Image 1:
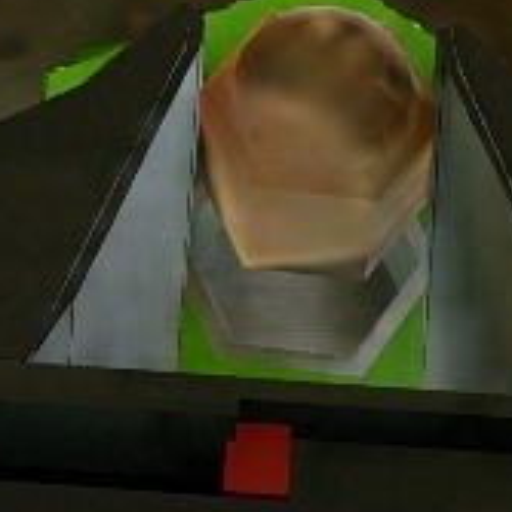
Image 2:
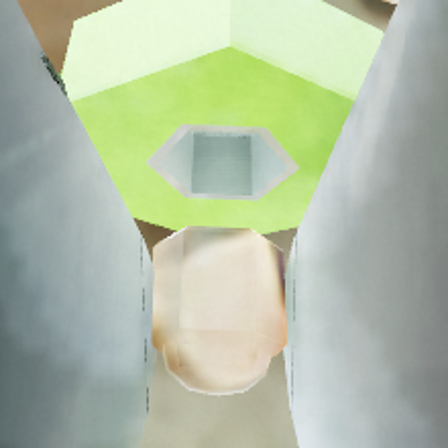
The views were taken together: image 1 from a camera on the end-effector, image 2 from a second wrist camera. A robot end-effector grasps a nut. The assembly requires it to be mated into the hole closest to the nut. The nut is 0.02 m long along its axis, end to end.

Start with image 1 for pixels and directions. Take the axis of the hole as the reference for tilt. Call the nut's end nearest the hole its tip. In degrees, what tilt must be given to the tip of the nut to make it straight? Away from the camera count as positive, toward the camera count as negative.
+8.1°
